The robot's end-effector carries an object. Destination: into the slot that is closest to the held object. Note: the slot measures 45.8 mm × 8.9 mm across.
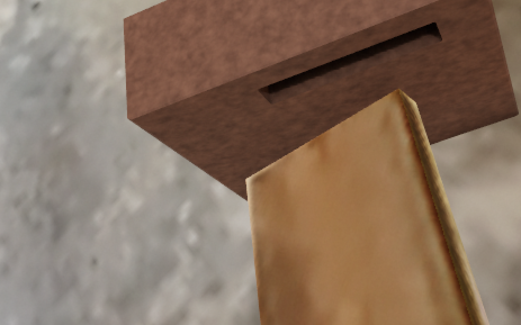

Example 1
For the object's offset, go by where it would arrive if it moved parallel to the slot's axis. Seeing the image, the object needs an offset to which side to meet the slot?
The right

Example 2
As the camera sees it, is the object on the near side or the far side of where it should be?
the far side

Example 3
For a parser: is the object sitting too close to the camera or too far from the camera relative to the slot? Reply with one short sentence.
It is too far from the camera.

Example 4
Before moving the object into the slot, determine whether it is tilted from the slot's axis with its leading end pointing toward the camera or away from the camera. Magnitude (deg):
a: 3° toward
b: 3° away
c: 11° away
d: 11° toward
c

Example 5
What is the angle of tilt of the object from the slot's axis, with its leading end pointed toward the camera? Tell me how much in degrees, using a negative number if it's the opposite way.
-11

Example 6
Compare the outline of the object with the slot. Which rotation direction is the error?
Counterclockwise

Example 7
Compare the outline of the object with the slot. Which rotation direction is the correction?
Clockwise
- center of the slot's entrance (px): [349, 65]
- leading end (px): [326, 141]
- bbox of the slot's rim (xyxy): [257, 21, 442, 104]
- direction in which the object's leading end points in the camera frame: [-0.12, -0.69, 0.71]
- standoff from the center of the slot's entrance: 17 mm
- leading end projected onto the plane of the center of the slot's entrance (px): [311, 78]
